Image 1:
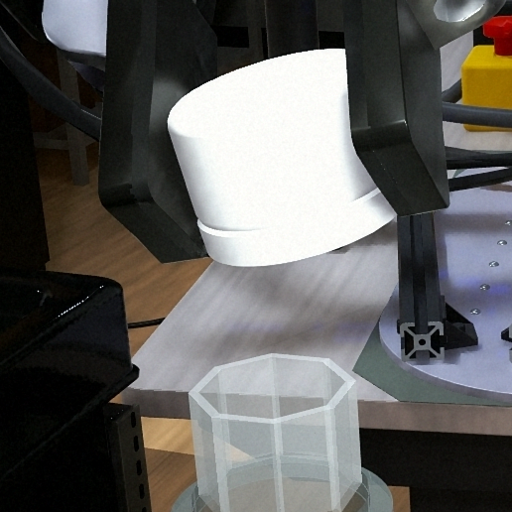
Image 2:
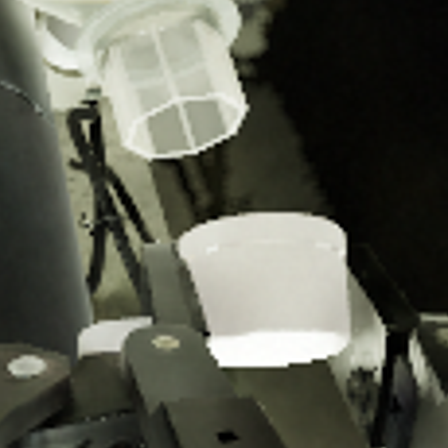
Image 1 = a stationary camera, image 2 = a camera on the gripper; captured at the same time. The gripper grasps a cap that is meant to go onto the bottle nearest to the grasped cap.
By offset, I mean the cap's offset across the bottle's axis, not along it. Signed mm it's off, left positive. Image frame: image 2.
-6.8 mm
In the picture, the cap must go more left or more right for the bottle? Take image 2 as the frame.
More left
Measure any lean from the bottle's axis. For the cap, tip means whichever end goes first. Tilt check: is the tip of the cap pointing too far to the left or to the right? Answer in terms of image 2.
right
